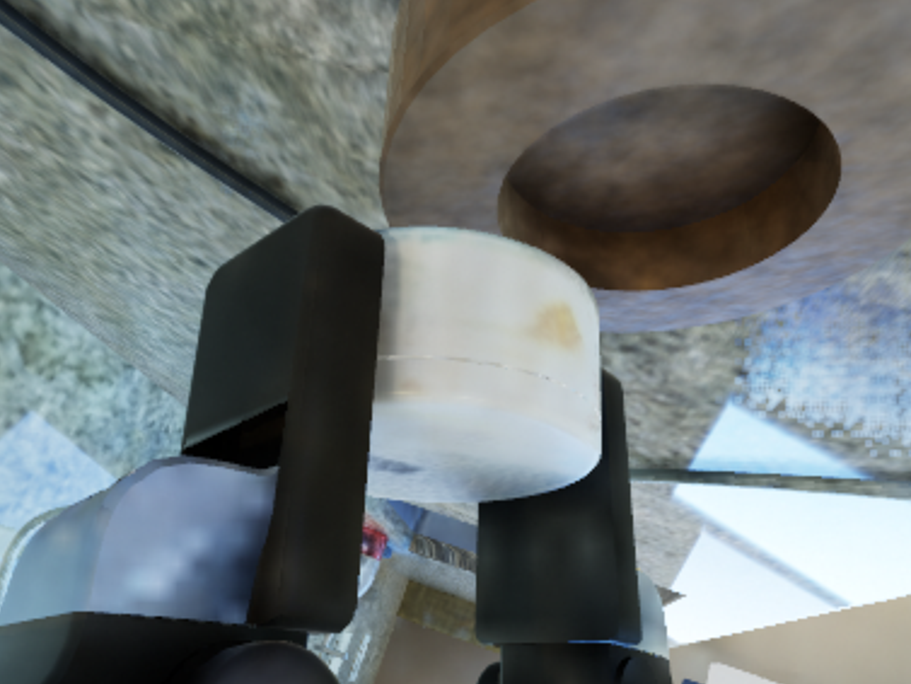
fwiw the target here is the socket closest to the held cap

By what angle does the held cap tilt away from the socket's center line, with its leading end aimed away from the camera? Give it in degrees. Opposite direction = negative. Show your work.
If it were straight, the held cap would be seen about 63° from end-on
It's seen about 61° from end-on
Its back end leans 63 - 61 = 2° toward the camera, so its leading end points away from the camera
Answer: 2
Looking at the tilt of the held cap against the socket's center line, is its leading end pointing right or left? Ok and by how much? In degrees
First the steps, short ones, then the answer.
Leading end at [437, 320]
10 mm back along its center line: [434, 392]
If it were straight, that would be at [434, 392]
The difference has a component of 0.3 px right
At about 8.01 px/mm, that's 0.3 / 8.01 = 0.0 mm
Its back end leans asin(0.0 / 10) = 0° that way
Answer: 0°
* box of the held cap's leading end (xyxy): [274, 224, 597, 384]
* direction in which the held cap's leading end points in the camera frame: [0.03, -0.90, 0.43]
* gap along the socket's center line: 15.9 mm
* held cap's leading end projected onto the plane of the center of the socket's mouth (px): [443, 218]
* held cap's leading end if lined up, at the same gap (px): [670, 315]
